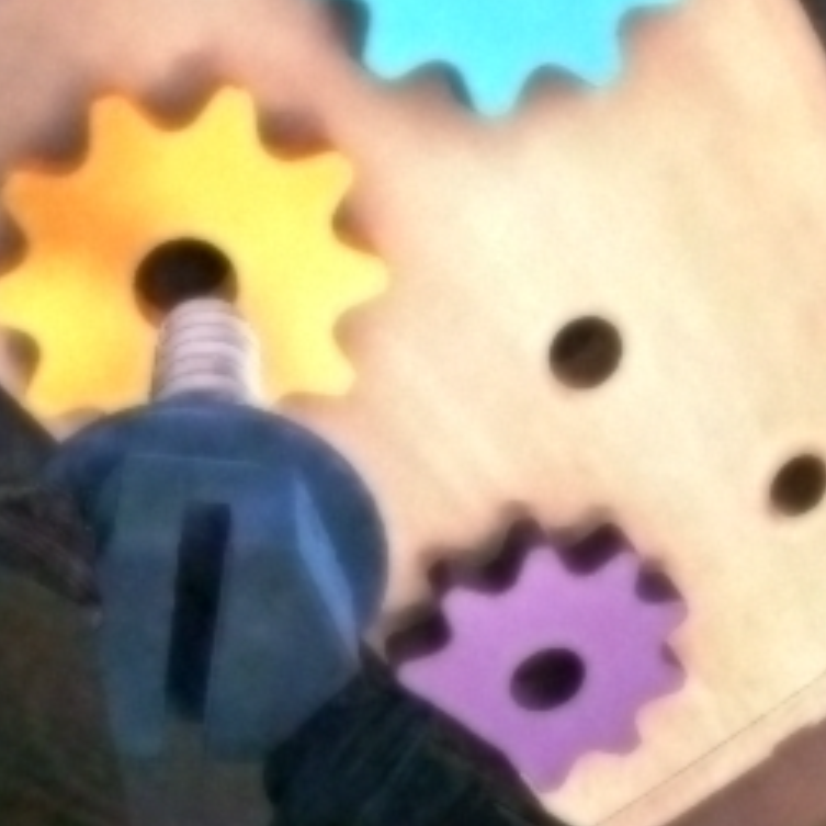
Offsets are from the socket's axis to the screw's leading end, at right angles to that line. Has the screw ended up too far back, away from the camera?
Yes
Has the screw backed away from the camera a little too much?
Yes
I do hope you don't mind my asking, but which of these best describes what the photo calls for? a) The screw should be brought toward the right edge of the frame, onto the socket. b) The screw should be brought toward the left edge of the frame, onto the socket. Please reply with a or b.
b
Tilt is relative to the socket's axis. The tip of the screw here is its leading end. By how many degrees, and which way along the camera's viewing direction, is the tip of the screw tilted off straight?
4.1° toward the camera
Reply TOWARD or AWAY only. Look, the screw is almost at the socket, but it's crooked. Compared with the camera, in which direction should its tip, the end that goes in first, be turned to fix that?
AWAY
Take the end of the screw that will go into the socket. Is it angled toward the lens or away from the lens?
Toward the lens
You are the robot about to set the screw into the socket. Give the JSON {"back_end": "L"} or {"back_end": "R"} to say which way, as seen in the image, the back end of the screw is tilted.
{"back_end": "L"}
